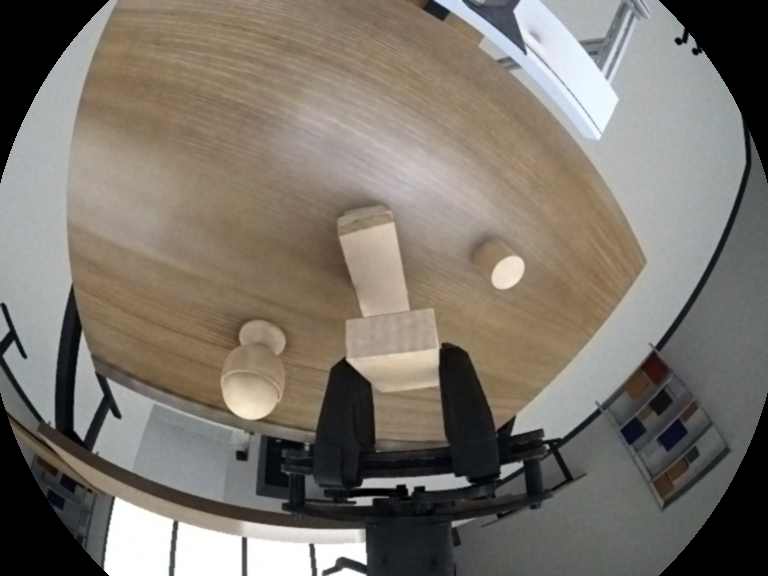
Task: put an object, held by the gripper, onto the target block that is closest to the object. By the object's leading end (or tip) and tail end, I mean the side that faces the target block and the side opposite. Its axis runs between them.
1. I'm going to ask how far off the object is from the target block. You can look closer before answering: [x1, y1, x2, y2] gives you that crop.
[270, 170, 560, 460]
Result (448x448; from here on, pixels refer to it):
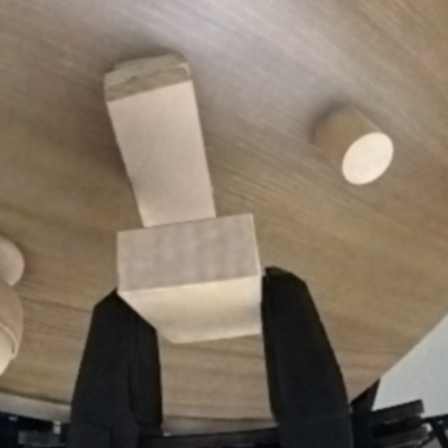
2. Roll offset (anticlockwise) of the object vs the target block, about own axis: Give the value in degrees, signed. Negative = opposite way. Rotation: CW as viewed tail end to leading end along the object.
3
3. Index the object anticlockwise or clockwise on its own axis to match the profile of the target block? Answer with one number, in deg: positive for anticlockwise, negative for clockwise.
-3
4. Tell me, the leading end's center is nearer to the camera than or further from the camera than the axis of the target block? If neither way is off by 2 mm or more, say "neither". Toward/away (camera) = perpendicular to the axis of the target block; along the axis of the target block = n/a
Further
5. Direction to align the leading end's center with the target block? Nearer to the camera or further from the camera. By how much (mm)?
Nearer, 5.1 mm
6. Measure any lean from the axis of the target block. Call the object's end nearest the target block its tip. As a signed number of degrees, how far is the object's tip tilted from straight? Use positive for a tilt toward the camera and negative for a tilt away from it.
+23°
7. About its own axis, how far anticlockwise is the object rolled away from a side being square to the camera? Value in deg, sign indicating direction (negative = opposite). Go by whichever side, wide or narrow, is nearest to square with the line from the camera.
6
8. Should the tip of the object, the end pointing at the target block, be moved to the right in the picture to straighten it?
No
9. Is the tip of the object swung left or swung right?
It's swung right.
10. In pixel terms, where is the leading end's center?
(200, 268)
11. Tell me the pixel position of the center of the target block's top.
(166, 165)
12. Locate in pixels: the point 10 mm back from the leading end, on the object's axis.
(204, 302)
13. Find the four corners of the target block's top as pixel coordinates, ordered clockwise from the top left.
(104, 101), (193, 80), (216, 218), (144, 236)
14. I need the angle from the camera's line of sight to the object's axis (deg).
70 degrees
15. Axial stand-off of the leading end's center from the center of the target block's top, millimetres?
48.9 mm
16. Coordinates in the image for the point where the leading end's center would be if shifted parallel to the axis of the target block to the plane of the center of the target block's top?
(173, 176)
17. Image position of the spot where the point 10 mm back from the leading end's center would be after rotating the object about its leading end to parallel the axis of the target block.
(208, 294)
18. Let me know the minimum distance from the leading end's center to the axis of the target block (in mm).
5.2 mm
